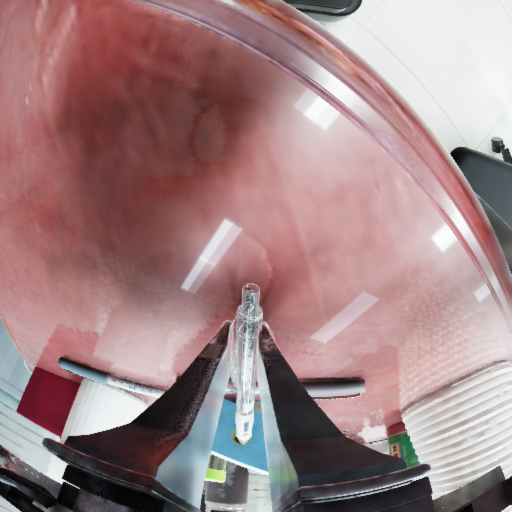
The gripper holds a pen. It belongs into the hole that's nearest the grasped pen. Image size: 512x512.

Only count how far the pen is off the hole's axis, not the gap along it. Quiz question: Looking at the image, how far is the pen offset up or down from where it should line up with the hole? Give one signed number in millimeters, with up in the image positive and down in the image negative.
-7.1 mm
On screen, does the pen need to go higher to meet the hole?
Yes
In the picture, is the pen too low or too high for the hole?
It's too low in the picture.
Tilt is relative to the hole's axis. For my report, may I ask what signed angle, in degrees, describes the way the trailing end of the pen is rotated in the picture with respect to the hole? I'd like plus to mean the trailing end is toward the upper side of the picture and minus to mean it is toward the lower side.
+13°
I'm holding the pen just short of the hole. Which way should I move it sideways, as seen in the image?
Left.
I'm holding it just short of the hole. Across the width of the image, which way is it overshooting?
To the right.
